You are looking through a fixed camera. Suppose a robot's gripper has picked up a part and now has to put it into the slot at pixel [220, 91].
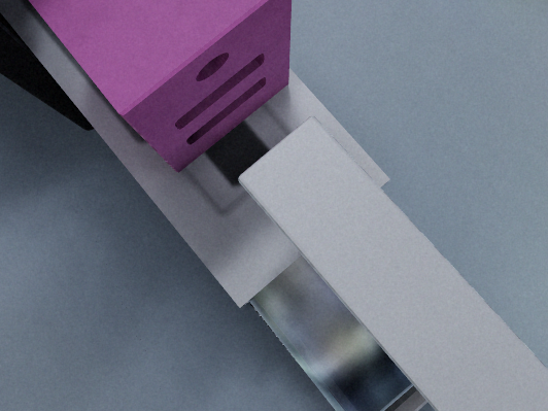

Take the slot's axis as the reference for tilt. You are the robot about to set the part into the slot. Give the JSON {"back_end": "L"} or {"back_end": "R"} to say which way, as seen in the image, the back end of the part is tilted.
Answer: {"back_end": "R"}

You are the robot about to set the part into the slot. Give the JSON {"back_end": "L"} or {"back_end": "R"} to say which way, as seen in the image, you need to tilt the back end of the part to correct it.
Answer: {"back_end": "L"}

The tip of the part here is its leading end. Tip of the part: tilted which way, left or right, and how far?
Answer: 2° to the left

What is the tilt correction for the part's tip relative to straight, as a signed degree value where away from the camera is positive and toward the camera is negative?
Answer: -4°

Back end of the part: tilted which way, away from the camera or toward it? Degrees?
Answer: Toward the camera, 4°

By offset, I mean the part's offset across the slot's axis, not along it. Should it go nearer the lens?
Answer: No

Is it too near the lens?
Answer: Yes

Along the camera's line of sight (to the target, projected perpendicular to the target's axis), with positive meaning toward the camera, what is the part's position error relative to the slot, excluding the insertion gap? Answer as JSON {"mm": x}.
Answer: {"mm": 5}
